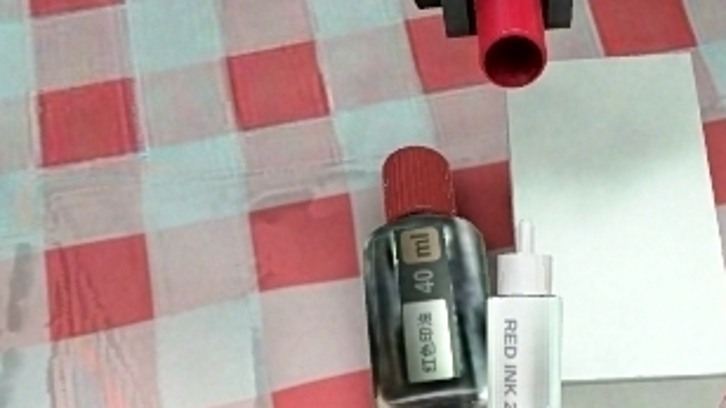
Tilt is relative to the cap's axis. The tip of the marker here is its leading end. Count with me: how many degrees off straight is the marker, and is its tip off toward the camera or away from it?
28 degrees, toward the camera.
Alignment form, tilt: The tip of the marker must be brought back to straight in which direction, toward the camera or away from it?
The tip must be brought back 28° away from the camera.
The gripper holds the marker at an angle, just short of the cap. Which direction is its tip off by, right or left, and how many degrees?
Right, 6 degrees
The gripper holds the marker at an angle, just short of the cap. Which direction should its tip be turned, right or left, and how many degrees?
Left, 6 degrees
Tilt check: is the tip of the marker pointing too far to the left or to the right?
right
